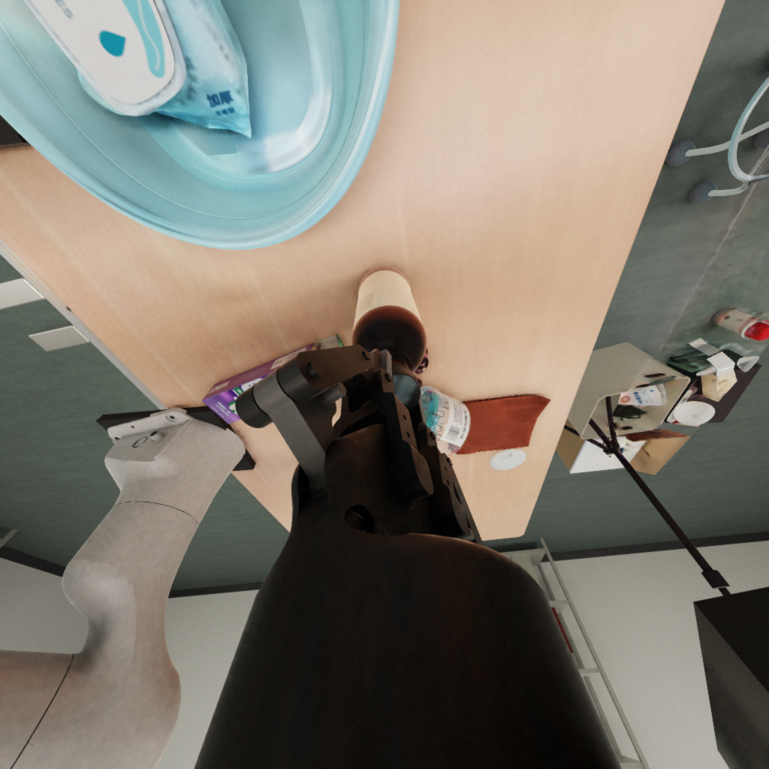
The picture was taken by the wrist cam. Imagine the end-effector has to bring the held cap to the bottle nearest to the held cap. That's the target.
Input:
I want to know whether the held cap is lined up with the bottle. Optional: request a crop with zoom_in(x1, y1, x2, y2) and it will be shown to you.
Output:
zoom_in(340, 310, 440, 410)
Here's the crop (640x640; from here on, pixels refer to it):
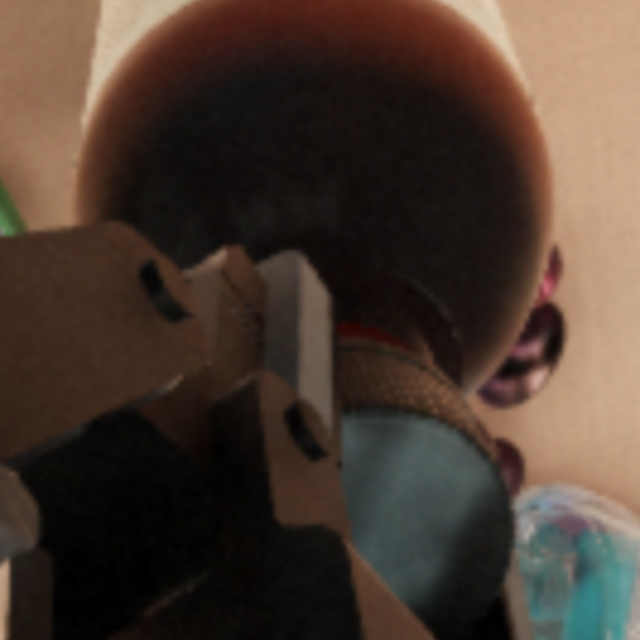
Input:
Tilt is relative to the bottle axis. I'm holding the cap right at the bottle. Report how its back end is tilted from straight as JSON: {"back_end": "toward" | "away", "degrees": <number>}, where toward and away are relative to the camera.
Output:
{"back_end": "toward", "degrees": 13}
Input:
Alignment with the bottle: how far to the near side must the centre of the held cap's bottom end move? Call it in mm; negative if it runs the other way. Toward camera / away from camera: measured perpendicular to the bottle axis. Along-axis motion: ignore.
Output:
-5.1
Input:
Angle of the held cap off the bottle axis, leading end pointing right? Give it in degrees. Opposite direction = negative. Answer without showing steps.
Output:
-7
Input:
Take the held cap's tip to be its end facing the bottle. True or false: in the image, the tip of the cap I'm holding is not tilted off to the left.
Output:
False
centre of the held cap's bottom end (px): [336, 474]
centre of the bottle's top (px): [327, 378]
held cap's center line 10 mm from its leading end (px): [353, 516]
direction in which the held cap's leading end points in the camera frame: [-0.13, -0.42, 0.90]
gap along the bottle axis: 24.7 mm
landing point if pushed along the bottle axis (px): [325, 342]
